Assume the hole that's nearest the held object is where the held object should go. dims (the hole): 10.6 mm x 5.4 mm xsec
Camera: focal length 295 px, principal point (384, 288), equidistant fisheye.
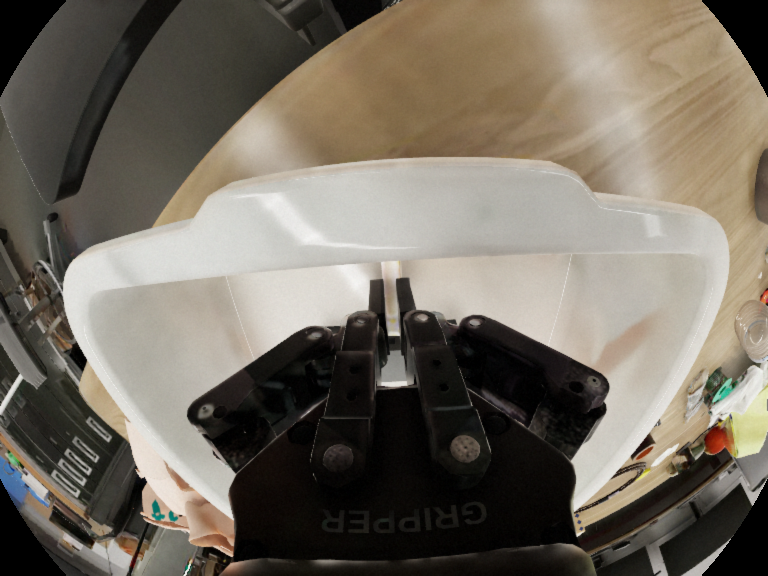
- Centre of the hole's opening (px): (385, 341)
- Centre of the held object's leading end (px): (395, 334)
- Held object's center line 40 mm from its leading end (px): (390, 267)
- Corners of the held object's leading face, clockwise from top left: (388, 331), (404, 332), (403, 337), (386, 336)
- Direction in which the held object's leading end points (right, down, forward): [0.08, 0.89, 0.45]
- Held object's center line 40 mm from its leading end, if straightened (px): (390, 268)
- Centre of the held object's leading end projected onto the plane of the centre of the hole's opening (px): (396, 338)
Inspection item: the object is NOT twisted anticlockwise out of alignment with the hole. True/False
True
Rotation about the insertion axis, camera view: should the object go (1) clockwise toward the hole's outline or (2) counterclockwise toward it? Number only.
2
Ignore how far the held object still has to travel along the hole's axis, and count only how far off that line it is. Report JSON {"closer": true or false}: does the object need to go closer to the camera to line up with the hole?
{"closer": true}
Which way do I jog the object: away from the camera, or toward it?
toward
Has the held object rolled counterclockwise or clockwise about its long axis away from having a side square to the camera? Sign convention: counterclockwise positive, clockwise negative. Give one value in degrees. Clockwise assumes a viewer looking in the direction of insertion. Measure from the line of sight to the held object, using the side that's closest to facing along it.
-13
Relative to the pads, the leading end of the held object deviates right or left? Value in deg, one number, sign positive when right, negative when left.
1
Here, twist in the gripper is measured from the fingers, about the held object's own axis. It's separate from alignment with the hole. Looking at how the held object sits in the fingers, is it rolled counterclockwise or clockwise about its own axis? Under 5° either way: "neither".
Clockwise
